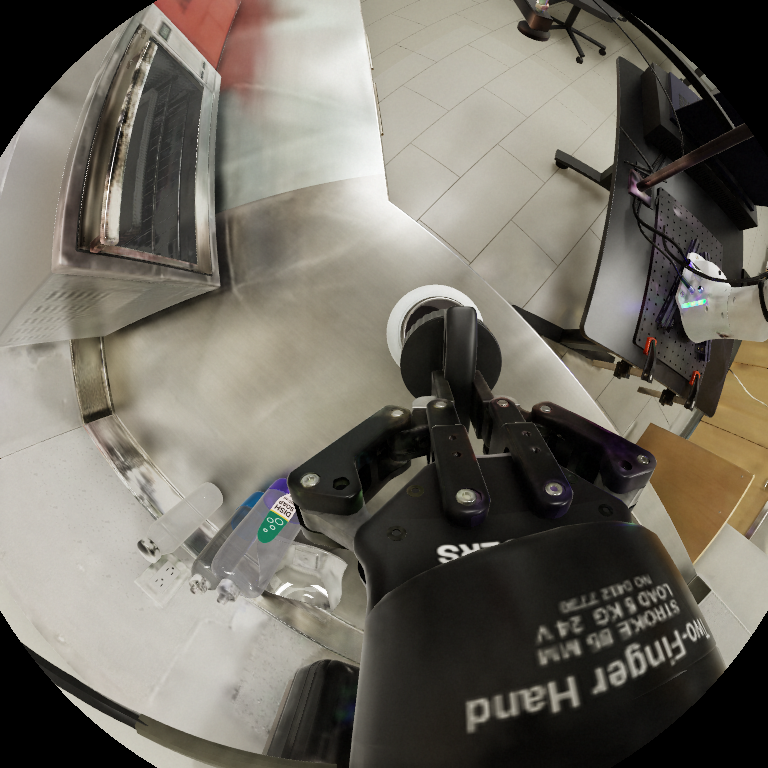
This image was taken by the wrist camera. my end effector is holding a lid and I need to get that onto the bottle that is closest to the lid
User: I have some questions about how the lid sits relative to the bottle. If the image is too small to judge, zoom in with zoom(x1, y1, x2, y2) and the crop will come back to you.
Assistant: zoom(330, 240, 520, 430)
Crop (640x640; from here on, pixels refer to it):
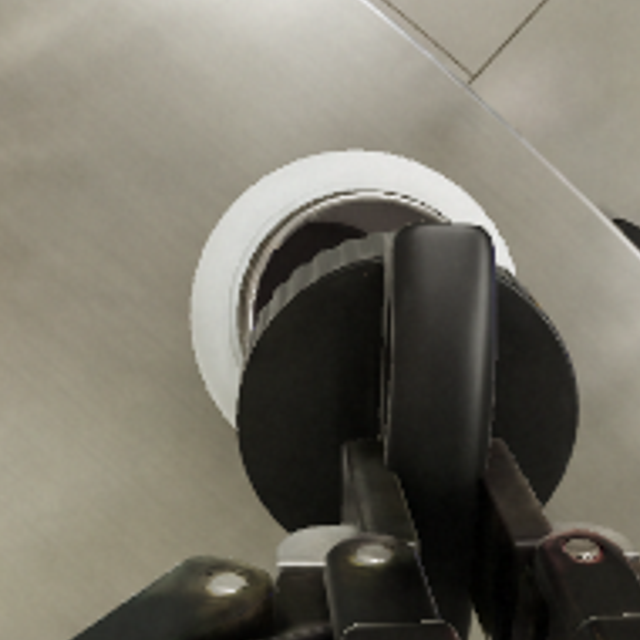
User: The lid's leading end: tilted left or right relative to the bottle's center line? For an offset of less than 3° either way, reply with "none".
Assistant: none
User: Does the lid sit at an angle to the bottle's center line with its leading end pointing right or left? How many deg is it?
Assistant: right, 2°
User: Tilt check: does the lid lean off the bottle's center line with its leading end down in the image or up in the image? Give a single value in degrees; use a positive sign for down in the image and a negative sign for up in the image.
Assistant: -15
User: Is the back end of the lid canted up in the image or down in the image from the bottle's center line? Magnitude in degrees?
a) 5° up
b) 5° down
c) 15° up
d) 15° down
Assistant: d
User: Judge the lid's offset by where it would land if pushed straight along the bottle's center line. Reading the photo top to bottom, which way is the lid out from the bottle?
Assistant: Toward the bottom
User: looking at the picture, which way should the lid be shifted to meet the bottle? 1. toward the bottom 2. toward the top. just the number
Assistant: 2
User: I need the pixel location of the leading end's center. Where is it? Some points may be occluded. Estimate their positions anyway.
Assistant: [401, 389]
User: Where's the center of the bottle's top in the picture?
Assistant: [371, 318]
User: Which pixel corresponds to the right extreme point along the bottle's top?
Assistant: [496, 322]
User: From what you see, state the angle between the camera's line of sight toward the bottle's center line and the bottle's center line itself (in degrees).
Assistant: 6°
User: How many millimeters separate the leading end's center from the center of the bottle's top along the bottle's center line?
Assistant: Unclear when looking along the axis: roughly 18 to 43 mm. A side view would settle it.
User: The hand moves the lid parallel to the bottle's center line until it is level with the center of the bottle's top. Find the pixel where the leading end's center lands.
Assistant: [389, 381]
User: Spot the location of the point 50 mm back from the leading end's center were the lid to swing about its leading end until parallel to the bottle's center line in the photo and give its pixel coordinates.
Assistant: [439, 414]
